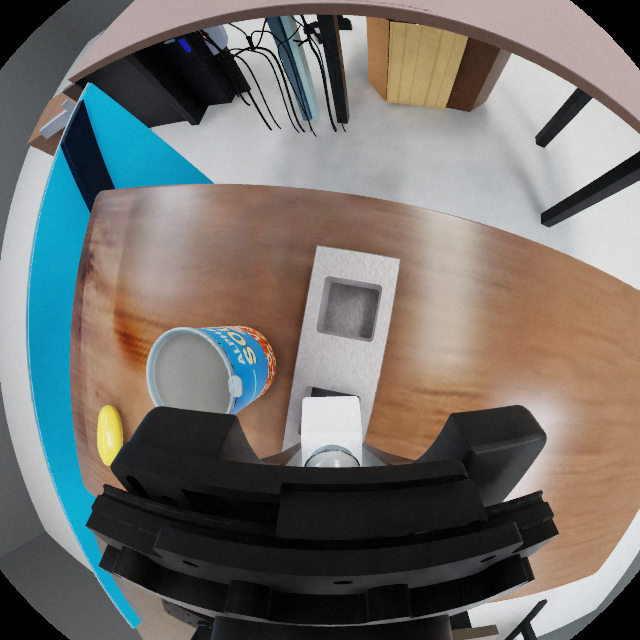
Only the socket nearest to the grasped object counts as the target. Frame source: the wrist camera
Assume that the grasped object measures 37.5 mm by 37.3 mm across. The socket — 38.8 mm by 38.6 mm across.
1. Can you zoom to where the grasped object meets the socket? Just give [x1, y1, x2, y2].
[260, 370, 390, 500]
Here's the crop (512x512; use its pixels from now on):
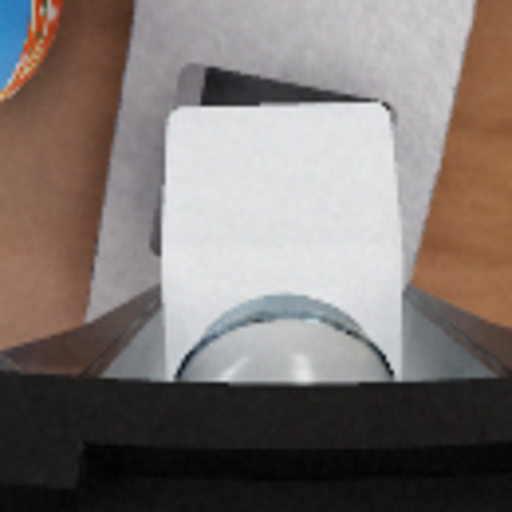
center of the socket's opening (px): [270, 184]
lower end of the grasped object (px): [280, 203]
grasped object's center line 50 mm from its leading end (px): [283, 344]
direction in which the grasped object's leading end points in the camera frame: [0.03, -0.03, 1.00]
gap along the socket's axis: 3.5 mm
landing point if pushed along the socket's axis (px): [283, 196]
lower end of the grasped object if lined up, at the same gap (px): [267, 191]
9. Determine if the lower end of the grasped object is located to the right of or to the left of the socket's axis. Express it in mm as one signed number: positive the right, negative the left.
2.8
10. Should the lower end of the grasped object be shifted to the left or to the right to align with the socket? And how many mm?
left, 2.8 mm
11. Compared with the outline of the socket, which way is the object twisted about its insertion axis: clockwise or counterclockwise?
It's twisted counterclockwise.
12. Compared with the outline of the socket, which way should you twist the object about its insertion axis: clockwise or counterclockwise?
Twist it clockwise.
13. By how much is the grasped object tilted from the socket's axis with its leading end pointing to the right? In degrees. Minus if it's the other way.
-7
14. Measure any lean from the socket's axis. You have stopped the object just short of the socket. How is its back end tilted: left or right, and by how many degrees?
Right, 7°
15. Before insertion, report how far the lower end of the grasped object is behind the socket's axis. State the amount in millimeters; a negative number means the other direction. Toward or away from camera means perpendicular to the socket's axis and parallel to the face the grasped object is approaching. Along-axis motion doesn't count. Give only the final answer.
1.3
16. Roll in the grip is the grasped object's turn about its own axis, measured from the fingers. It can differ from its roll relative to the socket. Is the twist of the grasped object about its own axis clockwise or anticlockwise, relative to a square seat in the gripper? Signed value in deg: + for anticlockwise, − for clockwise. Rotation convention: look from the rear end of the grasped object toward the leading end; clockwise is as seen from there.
2
